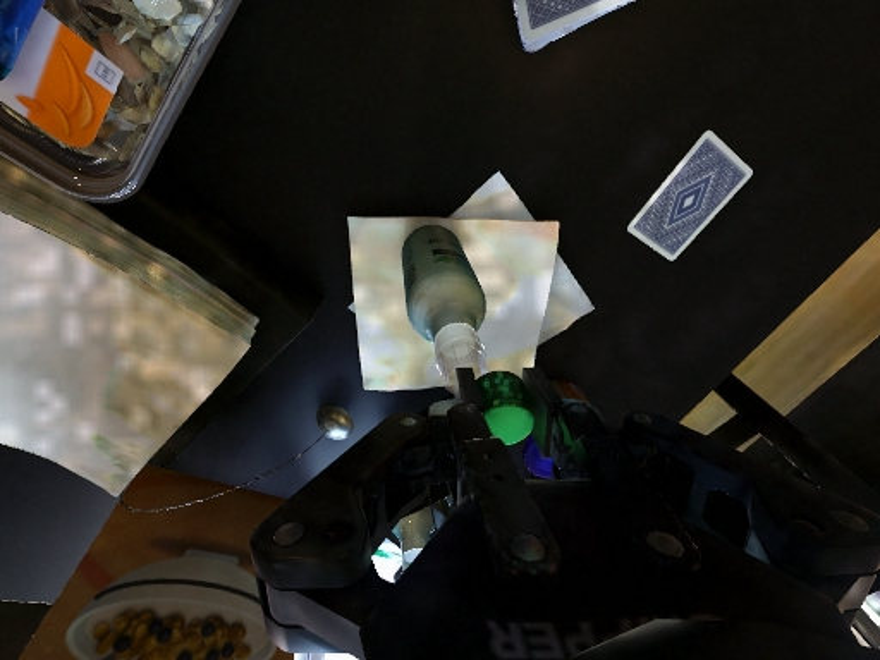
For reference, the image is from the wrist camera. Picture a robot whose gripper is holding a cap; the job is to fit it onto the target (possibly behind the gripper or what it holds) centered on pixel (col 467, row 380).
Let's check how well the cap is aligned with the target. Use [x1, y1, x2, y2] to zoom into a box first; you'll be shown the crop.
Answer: [420, 310, 600, 490]
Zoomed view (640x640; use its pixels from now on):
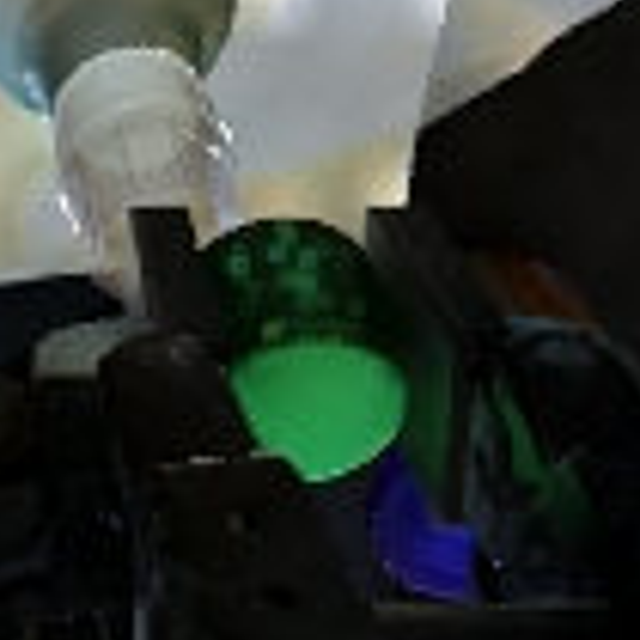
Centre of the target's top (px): (170, 251)
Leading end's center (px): (273, 295)
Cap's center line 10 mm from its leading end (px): (289, 352)
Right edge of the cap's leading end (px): (373, 269)
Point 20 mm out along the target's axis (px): (201, 362)
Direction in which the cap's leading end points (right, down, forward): [-0.06, -0.53, 0.85]
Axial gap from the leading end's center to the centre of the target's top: 8.7 mm
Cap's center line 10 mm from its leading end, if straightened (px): (294, 352)
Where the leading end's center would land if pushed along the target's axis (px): (257, 249)

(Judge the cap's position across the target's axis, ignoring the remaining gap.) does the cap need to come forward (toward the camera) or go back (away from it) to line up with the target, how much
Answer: forward, 4.2 mm

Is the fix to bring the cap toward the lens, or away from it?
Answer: Toward the lens, 4.2 mm.

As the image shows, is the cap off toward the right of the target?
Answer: Yes
